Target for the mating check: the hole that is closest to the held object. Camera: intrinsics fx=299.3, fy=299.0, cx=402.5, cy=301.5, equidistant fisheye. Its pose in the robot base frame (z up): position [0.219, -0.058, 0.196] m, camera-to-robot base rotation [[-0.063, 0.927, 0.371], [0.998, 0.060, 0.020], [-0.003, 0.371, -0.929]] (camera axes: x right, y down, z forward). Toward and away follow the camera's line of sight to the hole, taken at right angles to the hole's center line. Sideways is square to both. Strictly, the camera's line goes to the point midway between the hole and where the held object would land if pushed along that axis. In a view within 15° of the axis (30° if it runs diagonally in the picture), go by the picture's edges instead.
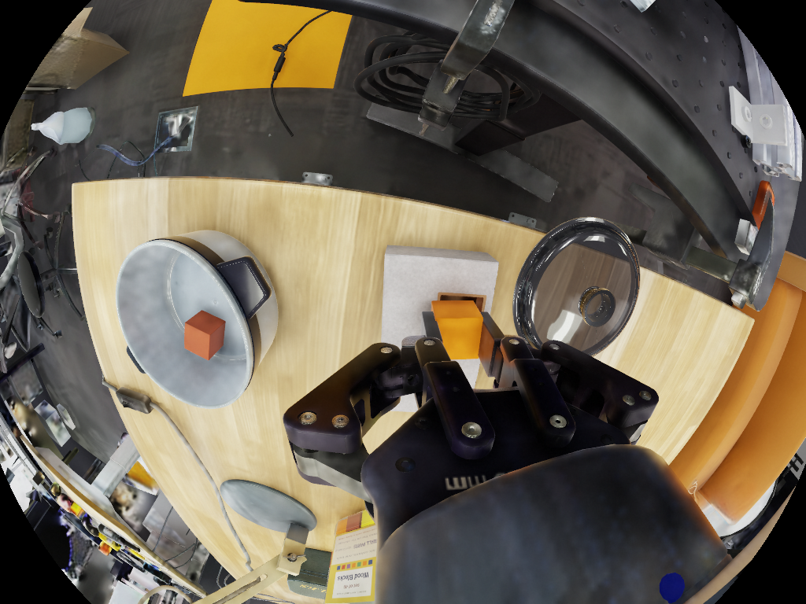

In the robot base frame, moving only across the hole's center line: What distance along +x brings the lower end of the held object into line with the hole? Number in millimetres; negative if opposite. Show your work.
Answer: Move right ≈ 5.4 mm, along [-0.44, 0.90, 0.00]
Move to the far side ≈ 0.6 mm, along [0.90, 0.44, 0.00]
x: 5.4 × -0.44 + 0.6 × 0.9 = -1.8 mm
=> -1.8
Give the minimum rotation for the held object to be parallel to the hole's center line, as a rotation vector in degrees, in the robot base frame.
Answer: [0, 0, 0]
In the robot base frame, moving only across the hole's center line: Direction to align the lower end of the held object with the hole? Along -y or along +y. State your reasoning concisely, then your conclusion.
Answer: Move right ≈ 5.4 mm, along [-0.44, 0.90, 0.00]
Move to the far side ≈ 0.6 mm, along [0.90, 0.44, 0.00]
y: 5.4 × 0.9 + 0.6 × 0.44 = 5.1 mm
=> +y
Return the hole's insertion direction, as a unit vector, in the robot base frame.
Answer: [0.00, 0.00, -1.00]
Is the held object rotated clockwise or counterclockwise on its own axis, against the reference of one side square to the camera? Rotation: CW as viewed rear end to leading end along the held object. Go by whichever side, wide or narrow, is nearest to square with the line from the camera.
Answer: Clockwise
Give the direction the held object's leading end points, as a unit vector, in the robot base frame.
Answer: [0.01, 0.00, -1.00]
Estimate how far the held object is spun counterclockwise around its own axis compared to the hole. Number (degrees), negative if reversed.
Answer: 4
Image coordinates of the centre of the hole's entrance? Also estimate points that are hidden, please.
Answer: [459, 316]
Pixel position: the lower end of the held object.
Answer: [451, 319]
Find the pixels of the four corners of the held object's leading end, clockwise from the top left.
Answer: [431, 300], [473, 300], [469, 337], [430, 338]
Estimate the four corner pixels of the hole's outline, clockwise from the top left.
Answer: [440, 294], [483, 297], [476, 337], [435, 335]
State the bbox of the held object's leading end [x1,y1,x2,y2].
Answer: [430, 300, 473, 338]
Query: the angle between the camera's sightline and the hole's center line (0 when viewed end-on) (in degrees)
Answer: 27°
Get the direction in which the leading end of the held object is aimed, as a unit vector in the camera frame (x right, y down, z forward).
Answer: [0.00, -0.37, 0.93]
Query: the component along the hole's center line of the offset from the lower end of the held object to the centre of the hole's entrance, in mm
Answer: 1.2 mm
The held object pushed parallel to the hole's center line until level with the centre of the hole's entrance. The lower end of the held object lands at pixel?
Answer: [451, 319]
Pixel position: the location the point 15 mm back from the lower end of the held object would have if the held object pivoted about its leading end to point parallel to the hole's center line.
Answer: [455, 330]
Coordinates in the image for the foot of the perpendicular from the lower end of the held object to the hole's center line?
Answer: [459, 317]
